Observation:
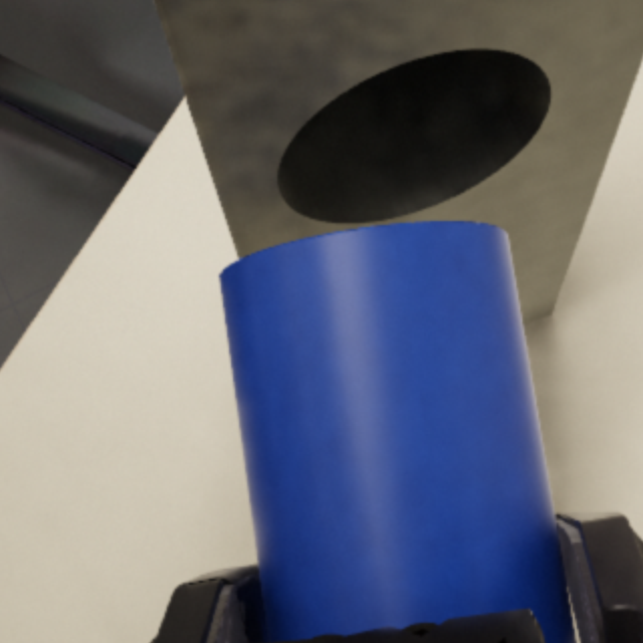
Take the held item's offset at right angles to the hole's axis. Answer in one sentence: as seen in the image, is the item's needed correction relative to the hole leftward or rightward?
Its needed correction is rightward.
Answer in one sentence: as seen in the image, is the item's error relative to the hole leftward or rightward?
Its error is leftward.
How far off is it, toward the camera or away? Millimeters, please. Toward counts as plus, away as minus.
+5 mm
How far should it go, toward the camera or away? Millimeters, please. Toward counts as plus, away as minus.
-5 mm
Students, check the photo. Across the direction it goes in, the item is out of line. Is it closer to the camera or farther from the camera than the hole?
Closer
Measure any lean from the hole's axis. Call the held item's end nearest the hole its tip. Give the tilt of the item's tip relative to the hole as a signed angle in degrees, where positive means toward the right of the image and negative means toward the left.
+13°
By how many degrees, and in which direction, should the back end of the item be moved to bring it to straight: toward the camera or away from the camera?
13°, toward the camera
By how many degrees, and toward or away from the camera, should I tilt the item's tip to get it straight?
13 degrees, away from the camera.
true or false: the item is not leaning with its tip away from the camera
true
